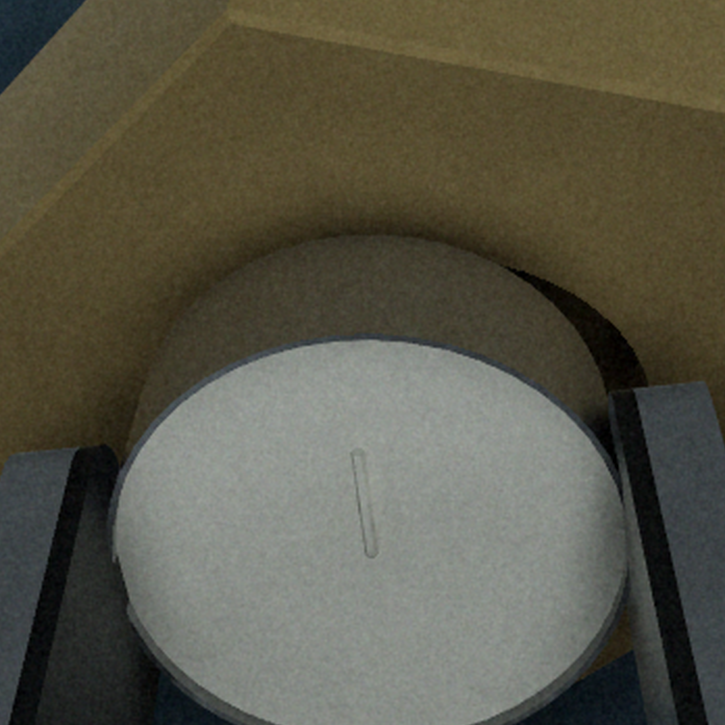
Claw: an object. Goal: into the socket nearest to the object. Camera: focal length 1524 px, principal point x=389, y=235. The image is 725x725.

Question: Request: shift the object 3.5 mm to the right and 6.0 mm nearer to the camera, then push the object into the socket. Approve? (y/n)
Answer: No. That move goes the wrong way. Tilt the object's rear end 13 deg further from the camera, pivoting on its leading end. Shift the object 3.5 mm to the right and 6.0 mm further from the camera. Then guide it straight in.
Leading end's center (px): x=374, y=441
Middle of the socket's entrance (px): x=416, y=432
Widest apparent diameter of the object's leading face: 472 px
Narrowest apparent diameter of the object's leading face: 390 px
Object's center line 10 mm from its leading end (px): x=371, y=518
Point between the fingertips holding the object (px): x=372, y=561
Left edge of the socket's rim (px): x=182, y=434
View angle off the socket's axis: 48 deg
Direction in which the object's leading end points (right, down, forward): [0.01, -0.45, 0.89]
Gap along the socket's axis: 6.5 mm
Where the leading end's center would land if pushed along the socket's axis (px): x=374, y=383
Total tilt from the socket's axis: 13 deg
